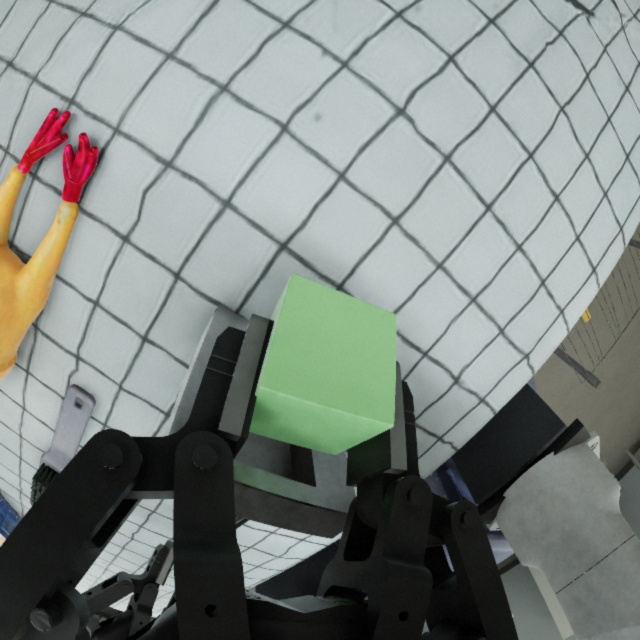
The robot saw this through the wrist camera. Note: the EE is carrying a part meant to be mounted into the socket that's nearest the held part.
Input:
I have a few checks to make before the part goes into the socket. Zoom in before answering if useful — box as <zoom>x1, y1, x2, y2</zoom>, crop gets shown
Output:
<zoom>180, 290, 440, 550</zoom>
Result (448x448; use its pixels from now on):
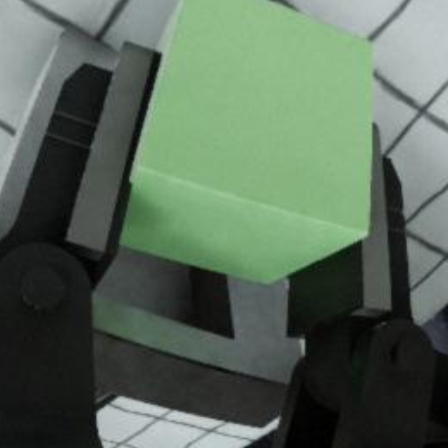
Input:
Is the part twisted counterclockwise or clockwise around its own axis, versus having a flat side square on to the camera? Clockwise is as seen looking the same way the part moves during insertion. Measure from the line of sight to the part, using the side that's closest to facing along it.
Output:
counterclockwise
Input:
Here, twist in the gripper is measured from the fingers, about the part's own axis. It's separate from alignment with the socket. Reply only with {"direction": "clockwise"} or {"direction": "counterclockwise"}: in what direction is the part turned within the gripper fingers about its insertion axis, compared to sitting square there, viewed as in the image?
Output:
{"direction": "clockwise"}
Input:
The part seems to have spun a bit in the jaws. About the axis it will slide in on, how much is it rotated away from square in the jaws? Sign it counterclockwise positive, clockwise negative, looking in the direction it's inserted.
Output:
-2°
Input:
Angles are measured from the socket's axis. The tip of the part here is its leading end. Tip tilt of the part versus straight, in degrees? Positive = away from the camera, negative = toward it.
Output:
+32°
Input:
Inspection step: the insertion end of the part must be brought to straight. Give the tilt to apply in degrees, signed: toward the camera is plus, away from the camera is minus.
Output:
32°
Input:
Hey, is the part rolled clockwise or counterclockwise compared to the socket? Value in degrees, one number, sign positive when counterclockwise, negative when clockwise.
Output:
-1
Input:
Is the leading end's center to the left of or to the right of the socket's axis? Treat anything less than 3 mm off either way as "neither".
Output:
neither
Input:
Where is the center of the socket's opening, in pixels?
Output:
(153, 241)
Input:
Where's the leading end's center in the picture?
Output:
(201, 178)
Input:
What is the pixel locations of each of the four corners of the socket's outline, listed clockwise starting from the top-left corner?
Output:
(84, 151), (218, 213), (235, 340), (60, 278)
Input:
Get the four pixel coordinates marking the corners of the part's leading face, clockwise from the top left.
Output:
(142, 76), (288, 127), (268, 285), (95, 237)
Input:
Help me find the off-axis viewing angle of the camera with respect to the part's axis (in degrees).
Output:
28 degrees
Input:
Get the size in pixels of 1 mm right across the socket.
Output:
4.6
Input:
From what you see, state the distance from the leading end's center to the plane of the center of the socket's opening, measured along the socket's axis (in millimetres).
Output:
21 mm
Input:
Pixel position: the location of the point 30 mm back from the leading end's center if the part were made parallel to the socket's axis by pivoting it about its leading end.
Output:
(290, 64)
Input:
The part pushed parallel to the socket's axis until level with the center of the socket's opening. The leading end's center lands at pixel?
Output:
(151, 240)
